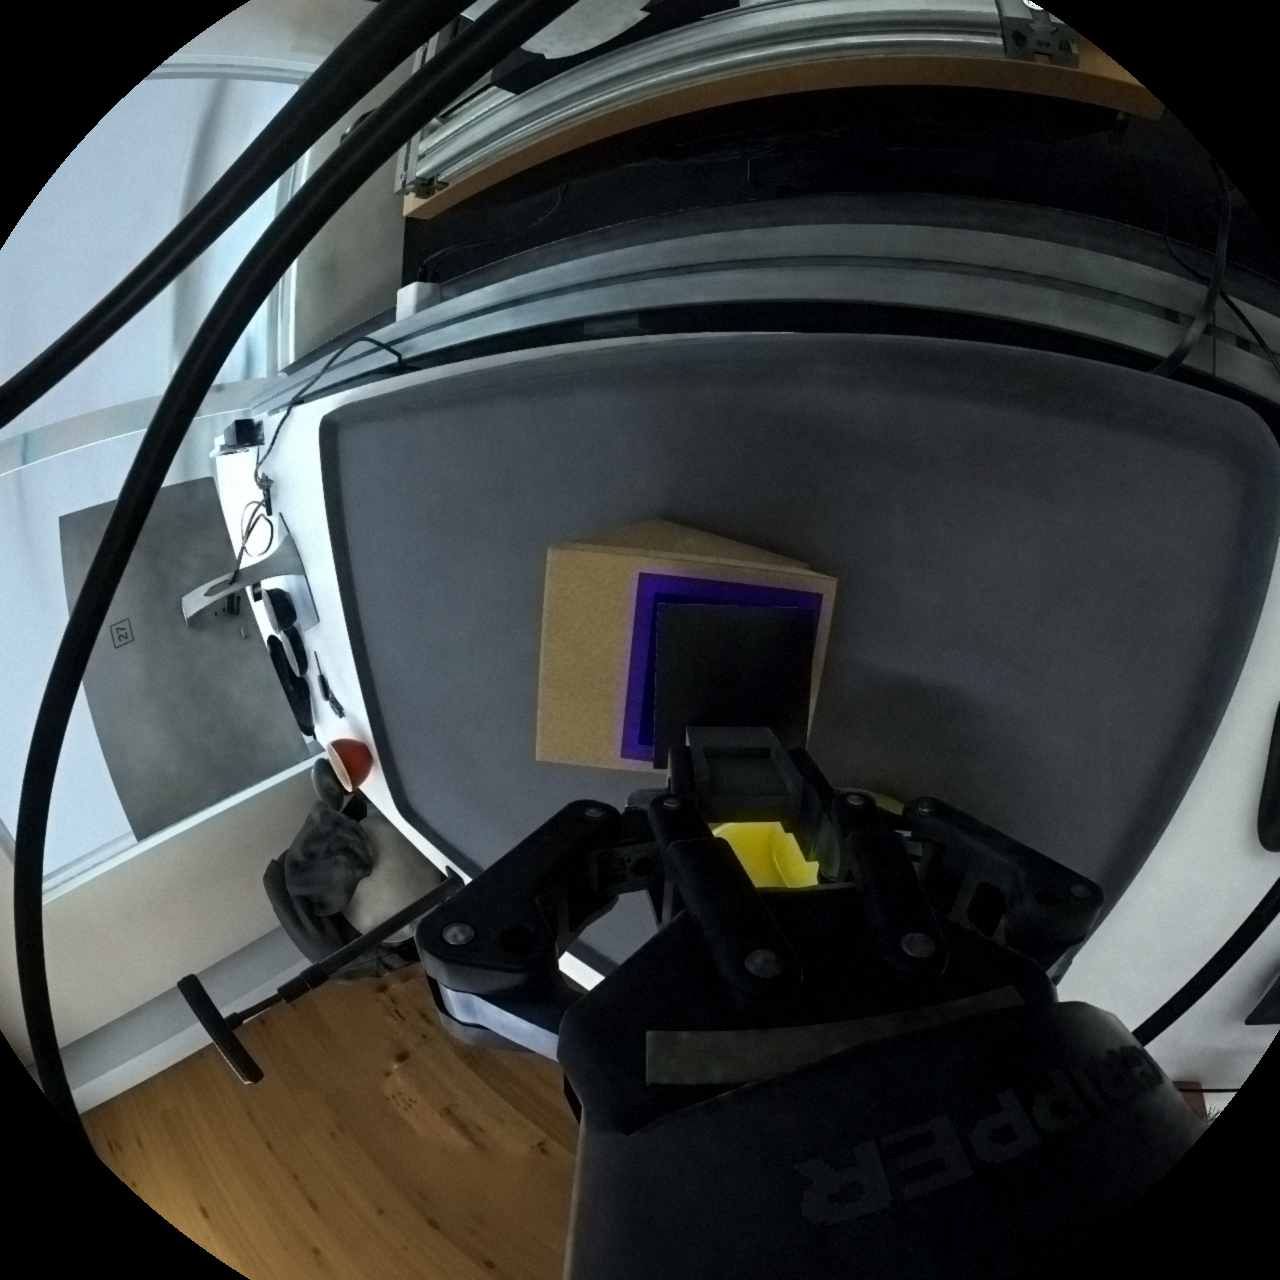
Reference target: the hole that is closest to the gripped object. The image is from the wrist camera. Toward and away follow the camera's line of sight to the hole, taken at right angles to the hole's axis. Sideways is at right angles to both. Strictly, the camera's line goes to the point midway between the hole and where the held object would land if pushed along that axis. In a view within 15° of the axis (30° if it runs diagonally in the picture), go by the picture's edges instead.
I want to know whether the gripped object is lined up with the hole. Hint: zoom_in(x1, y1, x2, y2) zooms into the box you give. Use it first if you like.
zoom_in(560, 500, 920, 860)
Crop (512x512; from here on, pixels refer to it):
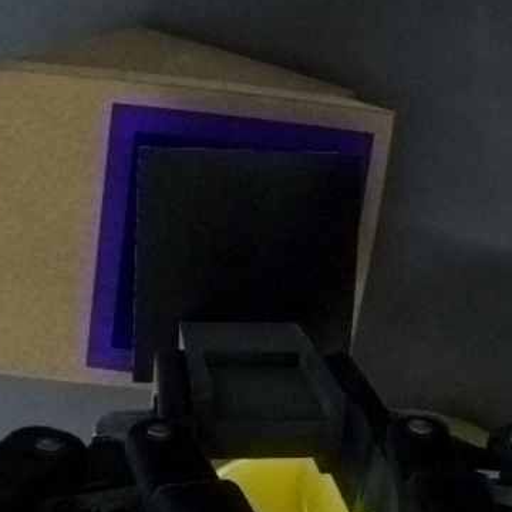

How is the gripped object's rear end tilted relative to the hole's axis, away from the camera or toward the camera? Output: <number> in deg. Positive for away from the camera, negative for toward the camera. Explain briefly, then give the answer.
If it were straight, the gripped object would be seen about 21° from end-on
It's seen about 17° from end-on
Its rear end leans 21 - 17 = 4° toward the camera, so its leading end points away from the camera
=> -4

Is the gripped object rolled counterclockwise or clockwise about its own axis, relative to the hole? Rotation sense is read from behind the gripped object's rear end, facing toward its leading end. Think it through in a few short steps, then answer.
Across its leading end, its midline runs from (135, 263) to (351, 266)
Matched to the hole, that would run from (136, 254) to (349, 275)
So it's rolled about 5° counterclockwise
=> Counterclockwise

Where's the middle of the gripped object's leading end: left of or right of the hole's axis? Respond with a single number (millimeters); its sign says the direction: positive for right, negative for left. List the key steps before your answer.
Leading end at (245, 265), hole at (229, 254)
Gap along the axis ≈ 14.2 mm
Pushed straight in, it lands at (237, 250)
Its miss has a component of 9.2 px right
Scale that way ≈ 3.55 px/mm
Offset = 9.2 / 3.55 = 2.6 mm
=> +2.6

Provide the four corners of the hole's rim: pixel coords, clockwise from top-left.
(134, 131), (348, 155), (310, 363), (110, 349)

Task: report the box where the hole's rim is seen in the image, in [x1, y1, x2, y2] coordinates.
[110, 131, 348, 363]

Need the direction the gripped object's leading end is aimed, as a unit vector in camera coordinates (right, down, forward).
[0.03, -0.16, 0.99]

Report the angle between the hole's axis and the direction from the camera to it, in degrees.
19°
